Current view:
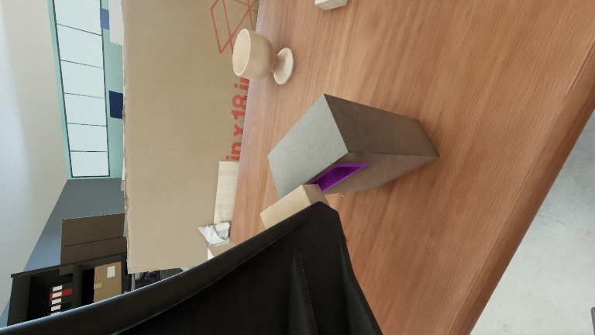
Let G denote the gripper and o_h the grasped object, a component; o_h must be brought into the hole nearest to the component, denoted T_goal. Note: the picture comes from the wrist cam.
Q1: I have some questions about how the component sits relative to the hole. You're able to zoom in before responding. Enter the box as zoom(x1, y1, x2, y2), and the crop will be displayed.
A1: zoom(170, 40, 430, 300)
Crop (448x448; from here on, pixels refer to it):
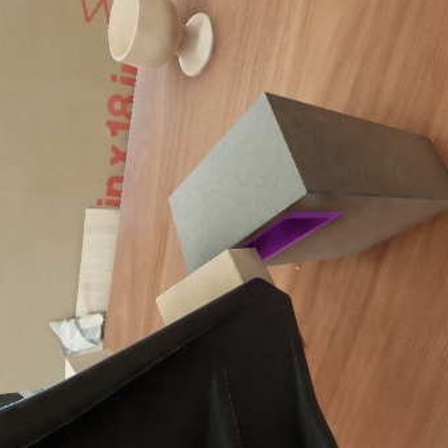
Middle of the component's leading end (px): (204, 272)
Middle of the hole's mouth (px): (271, 243)
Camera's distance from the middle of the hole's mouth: 11.1 cm
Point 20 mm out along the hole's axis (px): (295, 309)
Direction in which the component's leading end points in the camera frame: [-0.42, -0.85, 0.32]
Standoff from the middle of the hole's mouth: 3.4 mm
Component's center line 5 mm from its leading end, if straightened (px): (209, 290)
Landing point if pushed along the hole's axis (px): (201, 261)
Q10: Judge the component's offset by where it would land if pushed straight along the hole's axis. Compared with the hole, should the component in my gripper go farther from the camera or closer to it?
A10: It should go farther from the camera.
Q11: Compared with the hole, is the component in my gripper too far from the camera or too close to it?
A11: It's too close to the camera.
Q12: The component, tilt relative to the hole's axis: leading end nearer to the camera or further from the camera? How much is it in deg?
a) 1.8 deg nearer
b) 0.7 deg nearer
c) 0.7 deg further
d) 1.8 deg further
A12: a
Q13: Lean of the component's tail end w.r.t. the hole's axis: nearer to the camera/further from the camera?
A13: Further
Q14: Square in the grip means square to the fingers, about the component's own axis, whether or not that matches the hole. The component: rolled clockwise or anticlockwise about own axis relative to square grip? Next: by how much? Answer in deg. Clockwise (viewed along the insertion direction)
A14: Clockwise, 6.2 deg
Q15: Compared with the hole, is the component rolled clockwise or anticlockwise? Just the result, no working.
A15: Clockwise
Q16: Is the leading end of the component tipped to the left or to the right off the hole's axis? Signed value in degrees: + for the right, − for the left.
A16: -8.1
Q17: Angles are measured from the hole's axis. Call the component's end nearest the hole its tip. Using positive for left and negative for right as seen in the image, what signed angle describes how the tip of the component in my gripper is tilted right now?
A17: 8.1°
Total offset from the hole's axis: 21.2 mm
